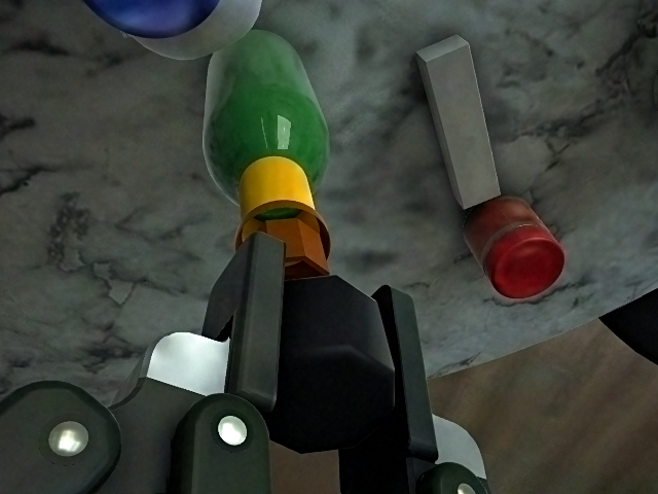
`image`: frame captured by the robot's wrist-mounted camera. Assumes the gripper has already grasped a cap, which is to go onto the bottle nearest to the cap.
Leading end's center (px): (314, 323)
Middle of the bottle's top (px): (290, 290)
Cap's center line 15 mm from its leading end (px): (320, 379)
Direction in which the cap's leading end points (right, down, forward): [-0.09, -0.55, 0.83]
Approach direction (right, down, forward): [-0.16, -0.56, 0.82]
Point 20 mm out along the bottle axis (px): (298, 345)
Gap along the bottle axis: 28 mm
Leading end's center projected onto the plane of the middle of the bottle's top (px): (298, 245)
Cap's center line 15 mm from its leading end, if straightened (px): (325, 380)
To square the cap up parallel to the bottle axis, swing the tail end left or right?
Right
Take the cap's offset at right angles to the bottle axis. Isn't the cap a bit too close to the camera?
Yes
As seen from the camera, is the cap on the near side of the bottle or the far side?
near
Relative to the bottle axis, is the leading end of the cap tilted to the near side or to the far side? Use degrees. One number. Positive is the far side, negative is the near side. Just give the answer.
+1
